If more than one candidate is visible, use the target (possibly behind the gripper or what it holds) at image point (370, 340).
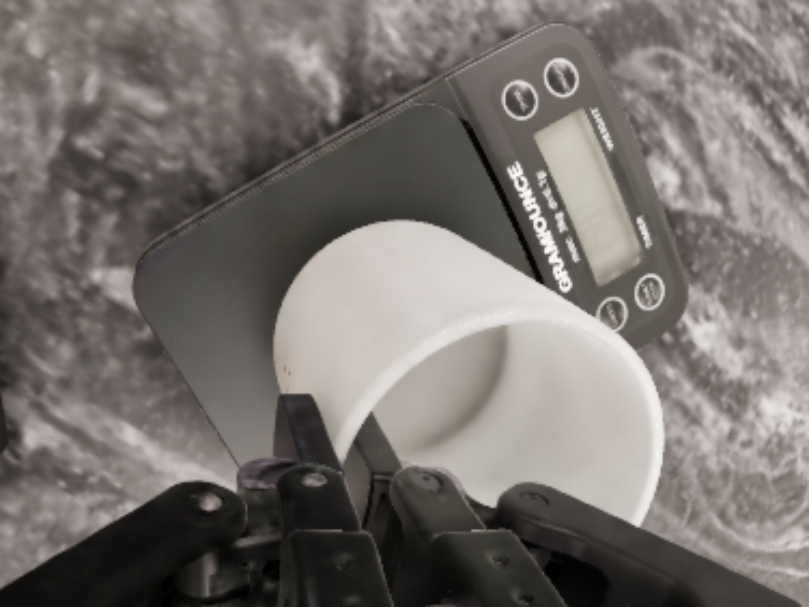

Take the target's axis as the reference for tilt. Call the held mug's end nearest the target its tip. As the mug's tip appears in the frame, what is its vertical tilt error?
Tip tilted up
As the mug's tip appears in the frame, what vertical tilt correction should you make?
Tip tilted down
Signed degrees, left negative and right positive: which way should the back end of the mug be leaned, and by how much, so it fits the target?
-2°
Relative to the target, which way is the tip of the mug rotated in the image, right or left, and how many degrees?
Left, 2 degrees
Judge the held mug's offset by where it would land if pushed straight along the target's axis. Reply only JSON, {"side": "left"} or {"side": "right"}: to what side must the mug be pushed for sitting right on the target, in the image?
{"side": "left"}
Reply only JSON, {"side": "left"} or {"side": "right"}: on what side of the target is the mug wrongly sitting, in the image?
{"side": "right"}
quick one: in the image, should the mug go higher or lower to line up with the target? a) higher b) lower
b
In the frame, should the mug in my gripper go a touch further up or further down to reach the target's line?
down
